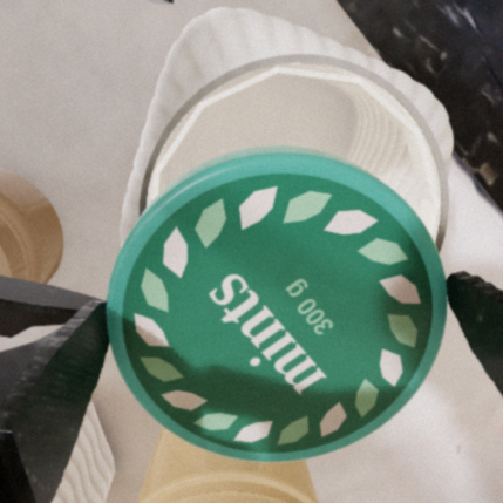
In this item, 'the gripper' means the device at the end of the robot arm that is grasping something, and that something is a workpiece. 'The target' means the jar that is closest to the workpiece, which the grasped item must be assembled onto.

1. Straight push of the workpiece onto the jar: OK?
Not yet. Move the workpiece 12 mm right and 19 mm towards the camera. Then push it straight on.
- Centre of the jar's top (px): (293, 226)
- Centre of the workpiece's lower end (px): (273, 310)
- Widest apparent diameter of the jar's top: 317 px
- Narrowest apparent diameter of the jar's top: 299 px
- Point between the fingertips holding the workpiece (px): (272, 293)
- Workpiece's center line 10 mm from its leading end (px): (276, 325)
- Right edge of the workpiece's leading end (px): (430, 263)
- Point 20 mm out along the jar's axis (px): (304, 248)
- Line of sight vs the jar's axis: 17 degrees
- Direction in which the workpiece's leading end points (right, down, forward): [-0.01, -0.40, 0.92]
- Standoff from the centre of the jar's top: 8 mm
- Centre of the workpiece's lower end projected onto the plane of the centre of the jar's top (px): (271, 299)
